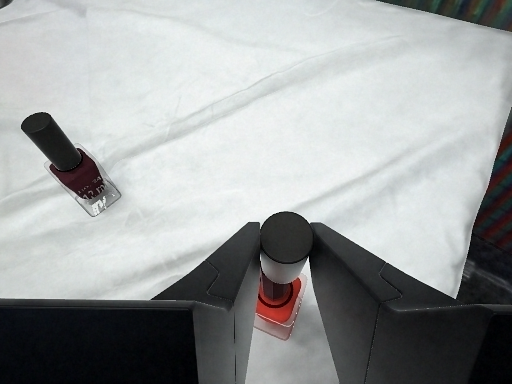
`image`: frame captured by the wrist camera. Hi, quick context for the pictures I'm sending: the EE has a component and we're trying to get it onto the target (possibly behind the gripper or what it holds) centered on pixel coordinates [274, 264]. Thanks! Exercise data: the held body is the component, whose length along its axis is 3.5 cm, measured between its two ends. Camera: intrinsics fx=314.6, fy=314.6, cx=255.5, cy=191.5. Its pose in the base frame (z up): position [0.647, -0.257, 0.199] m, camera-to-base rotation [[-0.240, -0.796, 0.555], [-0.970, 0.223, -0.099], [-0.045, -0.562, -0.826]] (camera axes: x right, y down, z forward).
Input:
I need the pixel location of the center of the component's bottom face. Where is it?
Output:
(281, 262)

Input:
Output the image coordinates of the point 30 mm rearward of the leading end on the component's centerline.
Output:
(285, 240)

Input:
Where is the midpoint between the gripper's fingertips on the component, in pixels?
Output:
(279, 236)

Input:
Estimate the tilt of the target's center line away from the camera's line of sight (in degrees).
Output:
21.2°

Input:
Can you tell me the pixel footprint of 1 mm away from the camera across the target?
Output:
2.4

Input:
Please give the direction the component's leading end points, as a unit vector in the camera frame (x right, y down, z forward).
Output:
[0.03, 0.43, 0.90]

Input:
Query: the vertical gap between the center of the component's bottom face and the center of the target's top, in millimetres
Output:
1.4 mm

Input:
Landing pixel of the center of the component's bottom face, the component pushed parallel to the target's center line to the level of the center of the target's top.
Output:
(281, 263)

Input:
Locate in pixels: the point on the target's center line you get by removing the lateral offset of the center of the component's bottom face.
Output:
(274, 263)

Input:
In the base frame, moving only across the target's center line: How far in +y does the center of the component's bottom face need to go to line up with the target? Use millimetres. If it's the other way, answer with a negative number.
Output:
2.9

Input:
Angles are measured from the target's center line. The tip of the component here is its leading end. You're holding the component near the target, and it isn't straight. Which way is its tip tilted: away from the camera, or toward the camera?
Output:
away

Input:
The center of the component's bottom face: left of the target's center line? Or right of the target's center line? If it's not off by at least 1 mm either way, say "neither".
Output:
Right

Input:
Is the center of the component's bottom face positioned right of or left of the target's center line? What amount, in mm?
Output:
Right, 2.9 mm

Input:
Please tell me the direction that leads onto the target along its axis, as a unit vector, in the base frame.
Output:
[0.00, 0.00, -1.00]

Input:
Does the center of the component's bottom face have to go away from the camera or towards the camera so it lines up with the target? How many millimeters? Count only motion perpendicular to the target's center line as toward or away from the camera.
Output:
Towards, 0.7 mm

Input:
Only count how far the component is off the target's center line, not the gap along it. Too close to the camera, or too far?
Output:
Too far.

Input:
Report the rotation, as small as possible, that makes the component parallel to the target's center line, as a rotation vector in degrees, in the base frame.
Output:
[1, 8, 0]

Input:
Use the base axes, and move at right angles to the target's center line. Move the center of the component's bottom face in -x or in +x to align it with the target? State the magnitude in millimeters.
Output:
+x, 0.3 mm

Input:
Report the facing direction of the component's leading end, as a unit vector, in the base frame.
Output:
[0.15, -0.02, -0.99]
